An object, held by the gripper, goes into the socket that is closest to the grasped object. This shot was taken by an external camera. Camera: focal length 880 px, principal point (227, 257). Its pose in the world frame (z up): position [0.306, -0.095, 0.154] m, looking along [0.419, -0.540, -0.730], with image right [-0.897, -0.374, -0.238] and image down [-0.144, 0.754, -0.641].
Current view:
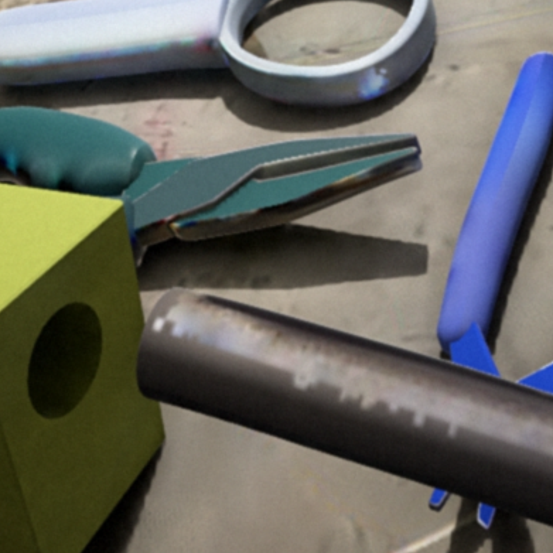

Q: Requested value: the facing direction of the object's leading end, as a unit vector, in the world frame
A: [0.99, 0.02, 0.16]
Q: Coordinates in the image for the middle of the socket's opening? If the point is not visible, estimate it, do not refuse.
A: (67, 360)
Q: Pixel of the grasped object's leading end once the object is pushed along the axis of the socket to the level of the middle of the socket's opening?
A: (67, 321)
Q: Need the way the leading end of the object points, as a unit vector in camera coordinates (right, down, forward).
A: [-0.93, -0.23, 0.29]
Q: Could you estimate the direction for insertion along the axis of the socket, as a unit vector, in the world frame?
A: [1.00, 0.00, 0.00]
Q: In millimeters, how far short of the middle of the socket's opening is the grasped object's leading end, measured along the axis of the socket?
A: 17.5 mm
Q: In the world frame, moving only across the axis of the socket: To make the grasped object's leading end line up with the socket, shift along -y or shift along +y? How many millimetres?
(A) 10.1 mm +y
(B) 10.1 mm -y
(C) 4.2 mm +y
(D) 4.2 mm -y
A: C
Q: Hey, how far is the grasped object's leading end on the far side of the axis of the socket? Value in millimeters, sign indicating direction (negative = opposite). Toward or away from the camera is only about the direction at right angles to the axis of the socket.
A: -2.6
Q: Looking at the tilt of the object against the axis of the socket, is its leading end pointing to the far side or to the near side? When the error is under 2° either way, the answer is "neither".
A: near side
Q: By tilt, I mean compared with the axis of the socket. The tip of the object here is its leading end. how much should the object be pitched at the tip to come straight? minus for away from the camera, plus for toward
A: -8.7°
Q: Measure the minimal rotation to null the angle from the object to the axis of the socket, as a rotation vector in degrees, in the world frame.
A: [0, 9, -1]
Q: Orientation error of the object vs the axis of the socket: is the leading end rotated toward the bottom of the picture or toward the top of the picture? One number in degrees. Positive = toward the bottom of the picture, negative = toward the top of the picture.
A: -3.6
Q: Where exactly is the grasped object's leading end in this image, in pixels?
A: (160, 341)
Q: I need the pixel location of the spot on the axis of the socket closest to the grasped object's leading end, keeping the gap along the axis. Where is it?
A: (158, 382)
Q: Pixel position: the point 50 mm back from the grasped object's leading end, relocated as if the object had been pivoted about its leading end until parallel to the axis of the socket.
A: (489, 411)
